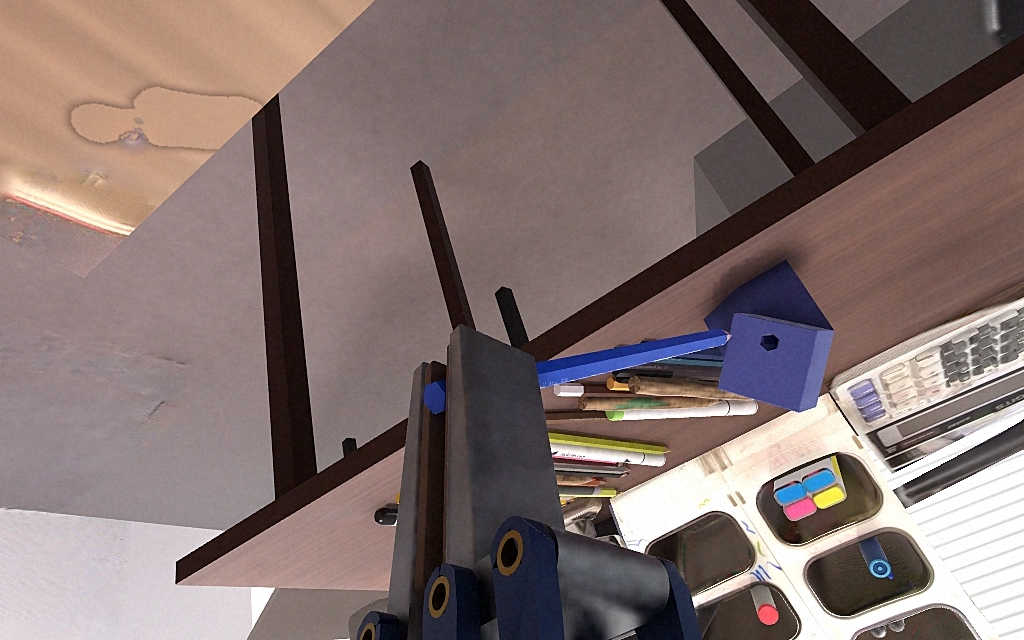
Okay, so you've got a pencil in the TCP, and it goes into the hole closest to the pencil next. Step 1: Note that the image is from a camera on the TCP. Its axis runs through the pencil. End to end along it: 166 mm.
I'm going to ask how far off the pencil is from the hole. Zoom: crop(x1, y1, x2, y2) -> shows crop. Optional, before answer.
crop(690, 260, 800, 370)
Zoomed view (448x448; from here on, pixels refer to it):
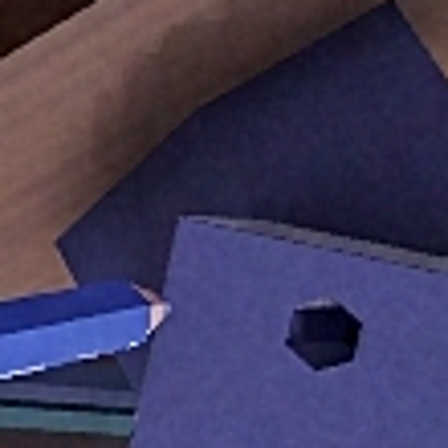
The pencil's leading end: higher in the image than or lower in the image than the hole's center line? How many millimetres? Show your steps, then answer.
Leading end at (165,305), hole at (323,334)
Gap along the axis ≈ 31.4 mm
Pushed straight in, it lands at (275,302)
Its miss has a component of 33.0 px up in the image
Scale that way ≈ 9.05 px/mm
Offset = 33.0 / 9.05 = 3.6 mm
So: Higher, 3.6 mm
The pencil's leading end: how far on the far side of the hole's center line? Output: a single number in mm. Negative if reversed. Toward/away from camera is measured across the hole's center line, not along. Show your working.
Leading end at (165,305), hole at (323,334)
Gap along the axis ≈ 31.4 mm
Pushed straight in, it lands at (275,302)
Its miss has a component of 46.8 px farther from the camera
Scale that way ≈ 9.18 px/mm
Offset = 46.8 / 9.18 = 5.1 mm
So: 5.1
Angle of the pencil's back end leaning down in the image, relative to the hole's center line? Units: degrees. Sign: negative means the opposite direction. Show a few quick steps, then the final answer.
Leading end at (165,305)
30 mm back along its center line: (39,331)
If it were straight, that would be at (41,307)
The difference has a component of 24.0 px down in the image
At about 10.72 px/mm, that's 24.0 / 10.72 = 2.2 mm
Its back end leans asin(2.2 / 30) = 4° that way, so its leading end points up in the image
So: 4
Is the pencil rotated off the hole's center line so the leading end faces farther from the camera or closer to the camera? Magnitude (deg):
0°
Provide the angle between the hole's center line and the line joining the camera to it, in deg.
19°
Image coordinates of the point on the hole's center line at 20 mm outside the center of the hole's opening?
(257,337)
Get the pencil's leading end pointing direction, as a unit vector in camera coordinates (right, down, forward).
[0.65, -0.07, 0.76]
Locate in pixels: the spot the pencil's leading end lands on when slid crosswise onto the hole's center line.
(217,339)
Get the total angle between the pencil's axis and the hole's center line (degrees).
4°
